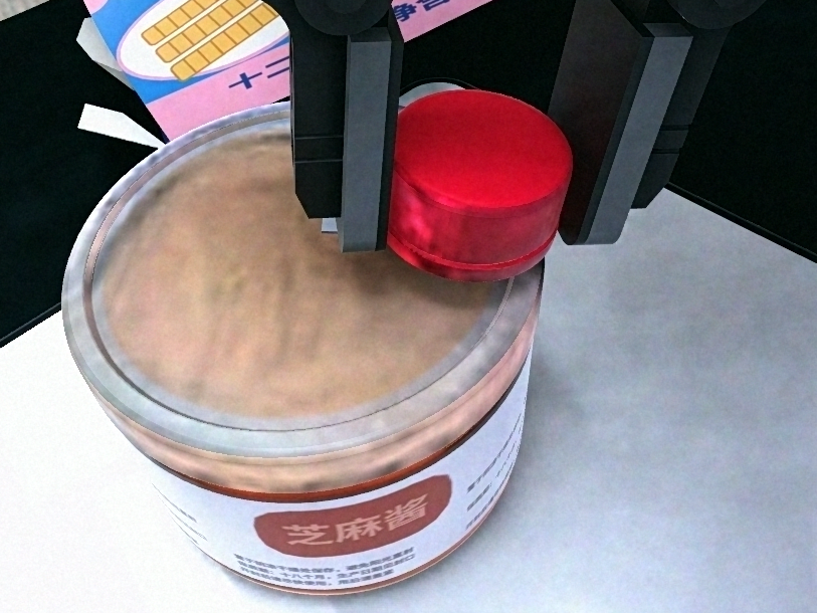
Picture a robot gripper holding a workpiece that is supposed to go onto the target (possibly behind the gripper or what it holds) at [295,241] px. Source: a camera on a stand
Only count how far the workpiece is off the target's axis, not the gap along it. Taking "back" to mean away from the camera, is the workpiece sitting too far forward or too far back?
too far forward

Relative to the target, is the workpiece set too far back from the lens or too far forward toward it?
Too far forward toward the lens, 3.7 mm.

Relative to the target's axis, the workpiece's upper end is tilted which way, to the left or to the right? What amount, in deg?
Right, 8°

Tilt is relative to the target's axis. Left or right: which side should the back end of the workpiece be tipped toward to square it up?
Left

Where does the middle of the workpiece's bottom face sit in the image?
[463, 213]

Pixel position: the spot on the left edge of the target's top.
[65, 265]

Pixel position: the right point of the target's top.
[539, 217]

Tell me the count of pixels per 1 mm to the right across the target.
5.5

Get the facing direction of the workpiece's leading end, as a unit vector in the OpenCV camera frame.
[0.00, 0.71, 0.71]

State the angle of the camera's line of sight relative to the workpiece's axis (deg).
47°

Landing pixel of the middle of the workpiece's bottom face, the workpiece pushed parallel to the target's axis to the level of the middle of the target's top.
[463, 240]
